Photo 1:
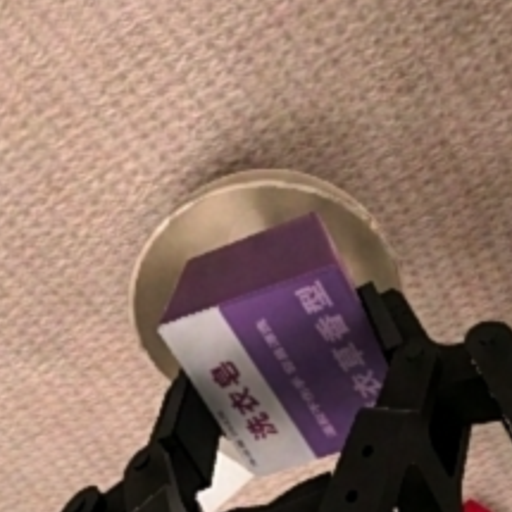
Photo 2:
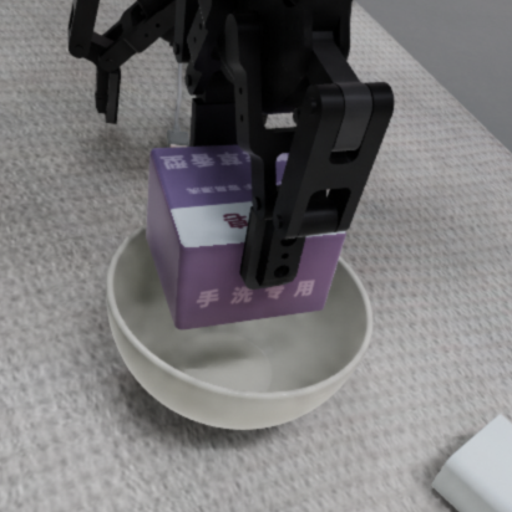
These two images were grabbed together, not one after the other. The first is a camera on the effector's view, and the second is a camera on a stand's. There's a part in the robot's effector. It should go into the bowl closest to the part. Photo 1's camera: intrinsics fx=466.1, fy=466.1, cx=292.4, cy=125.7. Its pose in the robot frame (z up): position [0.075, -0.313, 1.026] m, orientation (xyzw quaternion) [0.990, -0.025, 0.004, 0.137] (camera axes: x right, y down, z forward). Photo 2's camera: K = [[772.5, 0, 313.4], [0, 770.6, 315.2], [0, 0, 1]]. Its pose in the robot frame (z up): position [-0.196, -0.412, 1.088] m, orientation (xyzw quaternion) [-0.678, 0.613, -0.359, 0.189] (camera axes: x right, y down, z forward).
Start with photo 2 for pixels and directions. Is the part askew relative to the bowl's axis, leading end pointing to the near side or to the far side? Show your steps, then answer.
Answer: If it were straight, the part would be seen about 49° from end-on
It's seen about 47° from end-on
Its tail end leans 49 - 47 = 2° to the near side, so its leading end points to the far side
Answer: far side
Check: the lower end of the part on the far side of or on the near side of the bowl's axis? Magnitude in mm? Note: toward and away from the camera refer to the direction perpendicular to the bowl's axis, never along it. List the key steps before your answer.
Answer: Photo 2: leading end at (234, 274), bowl at (245, 291)
Photo 1: leading end at (286, 300), bowl at (268, 311)
Let g be the gap along the axis, d the offset away from photo 2's camera, and s the offset to the right in photo 2
s ≈ -6.8 mm
In photo 2 it looks 6.1 mm out along the axis: 0.74 g + 0.67 d + 0.01 s = 6.1
In photo 1 it looks 7.5 mm across the axis (right is positive): 1.0 d = 7.5
Solving: g = 1.5 mm, d = 7.5 mm
Answer: far side, 7.5 mm
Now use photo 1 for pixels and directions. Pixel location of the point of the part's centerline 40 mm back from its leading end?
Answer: (283, 374)
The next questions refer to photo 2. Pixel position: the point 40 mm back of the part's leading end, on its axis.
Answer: (250, 206)
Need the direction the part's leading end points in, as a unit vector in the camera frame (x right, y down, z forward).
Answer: [-0.25, 0.67, 0.70]
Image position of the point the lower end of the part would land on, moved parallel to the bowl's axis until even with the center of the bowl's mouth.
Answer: (233, 276)
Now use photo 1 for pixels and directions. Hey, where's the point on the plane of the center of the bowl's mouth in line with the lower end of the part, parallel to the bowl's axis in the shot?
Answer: (286, 298)
